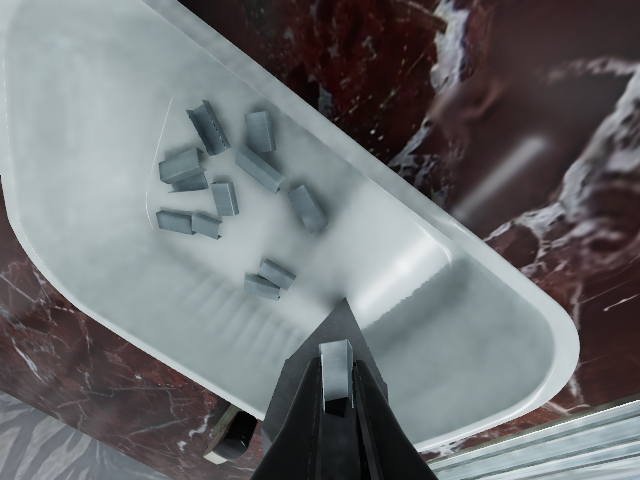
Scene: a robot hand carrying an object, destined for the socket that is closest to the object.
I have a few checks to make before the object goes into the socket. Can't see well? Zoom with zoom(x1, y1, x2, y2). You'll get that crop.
zoom(280, 330, 410, 460)
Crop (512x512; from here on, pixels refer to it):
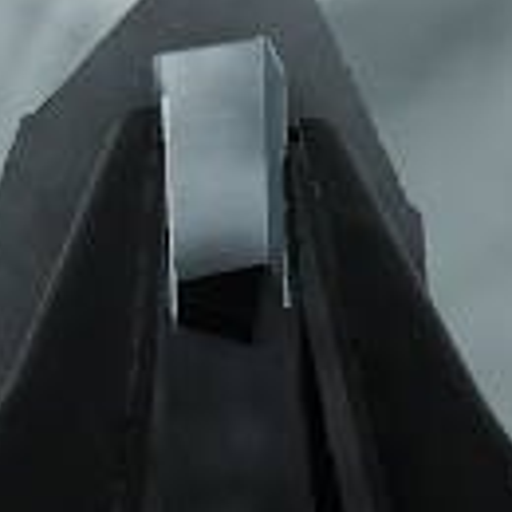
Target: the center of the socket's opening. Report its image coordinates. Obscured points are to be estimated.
[198, 286]
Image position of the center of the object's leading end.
[224, 293]
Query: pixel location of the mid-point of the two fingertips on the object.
[221, 162]
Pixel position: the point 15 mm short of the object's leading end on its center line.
[221, 180]
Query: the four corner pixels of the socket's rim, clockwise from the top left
[140, 230], [268, 263], [261, 348], [124, 310]
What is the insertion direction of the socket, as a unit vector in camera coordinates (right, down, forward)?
[-0.07, 0.89, 0.45]
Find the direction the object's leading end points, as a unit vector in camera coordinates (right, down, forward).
[0.04, 0.98, 0.21]
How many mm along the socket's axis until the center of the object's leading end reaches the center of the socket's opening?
4.3 mm
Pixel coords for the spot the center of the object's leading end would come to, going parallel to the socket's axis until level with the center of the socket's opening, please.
[220, 314]
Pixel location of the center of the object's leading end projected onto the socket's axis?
[202, 265]
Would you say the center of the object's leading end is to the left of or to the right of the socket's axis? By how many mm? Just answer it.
3.0 mm right
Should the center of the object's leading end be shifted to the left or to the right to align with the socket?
left
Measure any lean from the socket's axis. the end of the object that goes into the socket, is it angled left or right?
right
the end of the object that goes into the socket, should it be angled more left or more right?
left
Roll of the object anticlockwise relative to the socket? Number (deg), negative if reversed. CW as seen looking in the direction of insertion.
+22
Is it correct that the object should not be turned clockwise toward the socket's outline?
No
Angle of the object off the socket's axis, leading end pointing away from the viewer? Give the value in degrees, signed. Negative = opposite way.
-13
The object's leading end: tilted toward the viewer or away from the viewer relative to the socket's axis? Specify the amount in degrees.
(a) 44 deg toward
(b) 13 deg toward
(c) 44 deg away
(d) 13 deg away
b
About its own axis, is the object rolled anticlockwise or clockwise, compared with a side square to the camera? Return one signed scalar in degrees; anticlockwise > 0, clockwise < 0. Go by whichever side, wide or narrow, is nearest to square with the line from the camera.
+14
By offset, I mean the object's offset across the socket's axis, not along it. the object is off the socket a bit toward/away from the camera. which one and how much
toward, 2.1 mm
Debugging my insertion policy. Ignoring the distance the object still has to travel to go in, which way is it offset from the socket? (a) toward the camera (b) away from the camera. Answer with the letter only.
a
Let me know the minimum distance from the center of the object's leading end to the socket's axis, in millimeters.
3.7
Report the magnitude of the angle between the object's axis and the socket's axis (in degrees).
16
